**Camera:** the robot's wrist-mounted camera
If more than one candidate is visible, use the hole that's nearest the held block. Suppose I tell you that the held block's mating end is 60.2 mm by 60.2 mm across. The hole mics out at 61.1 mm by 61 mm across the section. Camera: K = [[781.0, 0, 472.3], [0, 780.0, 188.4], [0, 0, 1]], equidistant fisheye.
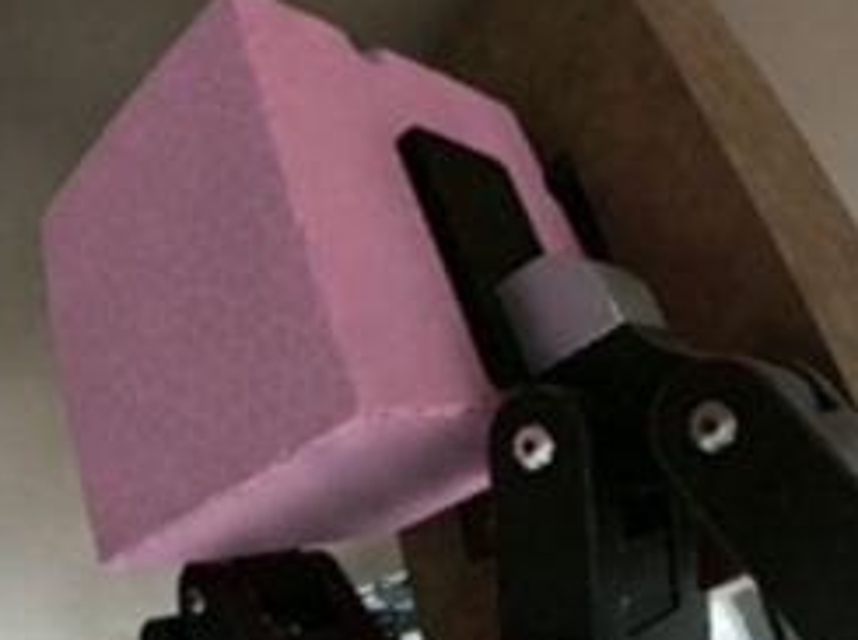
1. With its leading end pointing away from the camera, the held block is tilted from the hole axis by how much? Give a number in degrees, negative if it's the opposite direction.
19.2
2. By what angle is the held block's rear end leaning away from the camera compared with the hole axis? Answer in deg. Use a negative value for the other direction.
-19.2
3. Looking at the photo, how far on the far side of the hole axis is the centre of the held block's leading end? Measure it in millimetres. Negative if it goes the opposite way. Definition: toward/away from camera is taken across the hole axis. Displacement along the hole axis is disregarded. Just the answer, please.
3.4
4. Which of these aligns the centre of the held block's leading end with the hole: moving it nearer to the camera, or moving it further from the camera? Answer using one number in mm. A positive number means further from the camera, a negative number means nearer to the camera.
-3.4
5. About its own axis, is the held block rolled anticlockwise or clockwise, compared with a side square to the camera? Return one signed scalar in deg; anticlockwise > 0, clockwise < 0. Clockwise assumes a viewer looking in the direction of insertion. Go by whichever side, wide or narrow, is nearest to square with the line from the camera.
31.6
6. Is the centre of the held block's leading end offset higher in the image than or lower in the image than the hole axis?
higher
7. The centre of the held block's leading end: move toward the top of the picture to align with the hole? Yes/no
no
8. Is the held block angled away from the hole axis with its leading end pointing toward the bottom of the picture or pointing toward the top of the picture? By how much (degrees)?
up, 1.5°
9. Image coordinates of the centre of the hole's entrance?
(518, 367)
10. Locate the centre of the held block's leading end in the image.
(452, 326)
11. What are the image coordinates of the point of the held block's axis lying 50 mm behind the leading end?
(230, 307)
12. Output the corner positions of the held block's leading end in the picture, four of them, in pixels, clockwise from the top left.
(305, 270), (511, 104), (659, 398), (397, 531)
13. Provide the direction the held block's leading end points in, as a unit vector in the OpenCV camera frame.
[0.58, 0.18, 0.79]
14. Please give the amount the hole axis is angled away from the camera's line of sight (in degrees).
51.4°
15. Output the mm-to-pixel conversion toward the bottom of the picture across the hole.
5.2
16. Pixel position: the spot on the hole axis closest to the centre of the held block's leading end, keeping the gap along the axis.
(459, 364)
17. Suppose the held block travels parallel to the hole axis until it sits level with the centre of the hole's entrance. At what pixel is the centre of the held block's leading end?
(509, 331)
